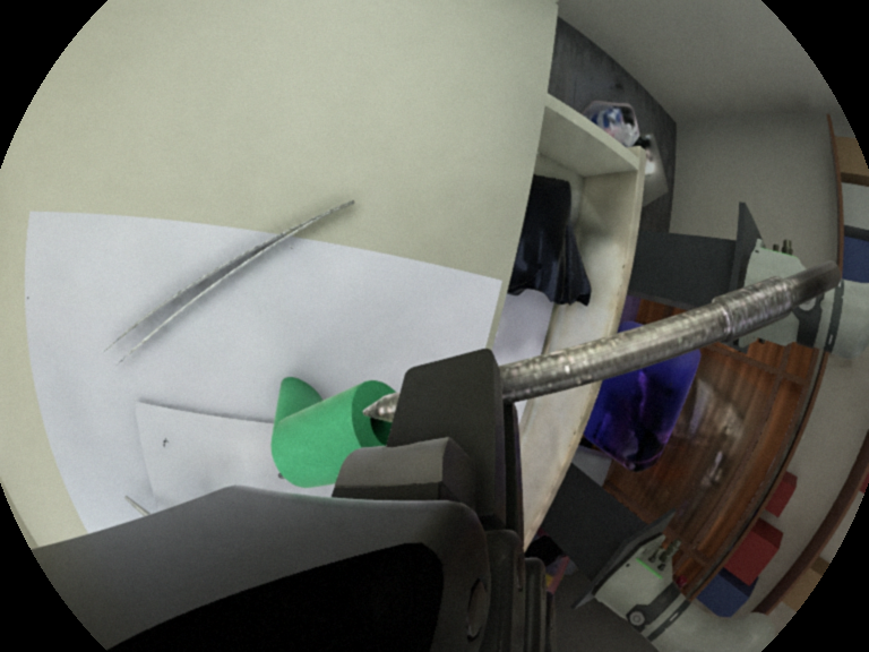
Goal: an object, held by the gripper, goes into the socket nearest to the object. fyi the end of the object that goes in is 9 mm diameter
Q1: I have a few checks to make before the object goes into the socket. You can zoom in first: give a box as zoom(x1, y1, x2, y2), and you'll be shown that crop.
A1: zoom(270, 320, 440, 490)
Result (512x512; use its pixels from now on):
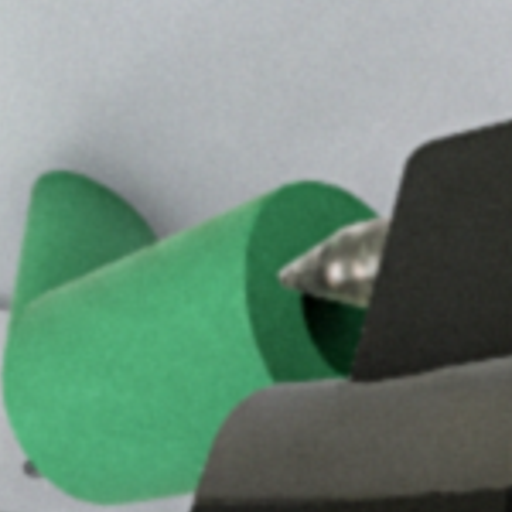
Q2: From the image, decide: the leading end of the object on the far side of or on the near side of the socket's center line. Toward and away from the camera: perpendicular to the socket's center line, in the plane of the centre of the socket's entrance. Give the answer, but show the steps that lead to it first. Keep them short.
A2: Leading end at [282, 279], socket at [350, 314]
Gap along the axis ≈ 2.7 mm
Pushed straight in, it lands at [262, 286]
Its miss has a component of 71.7 px to the near side
Scale that way ≈ 6.5 px/mm
Offset = 71.7 / 6.5 = 11.0 mm
=> near side
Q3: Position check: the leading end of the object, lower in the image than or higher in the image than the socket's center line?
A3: higher
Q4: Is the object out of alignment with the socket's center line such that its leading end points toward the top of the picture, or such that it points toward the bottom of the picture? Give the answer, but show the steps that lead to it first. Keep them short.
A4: Leading end at [282, 279]
10 mm back along its center line: [376, 262]
If it were straight, that would be at [364, 247]
The difference has a component of 18.4 px toward the bottom of the picture
At about 11.51 px/mm, that's 18.4 / 11.51 = 1.6 mm
Its rear end leans asin(1.6 / 10) = 9° that way, so its leading end points toward the top of the picture
=> up
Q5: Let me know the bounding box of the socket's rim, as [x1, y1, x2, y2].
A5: [300, 248, 395, 382]
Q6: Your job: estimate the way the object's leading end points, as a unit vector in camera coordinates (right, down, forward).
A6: [-0.92, 0.26, 0.31]
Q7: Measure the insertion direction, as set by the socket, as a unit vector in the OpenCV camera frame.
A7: [-0.82, 0.42, 0.39]
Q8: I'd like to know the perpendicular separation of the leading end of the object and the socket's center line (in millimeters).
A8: 12.3 mm
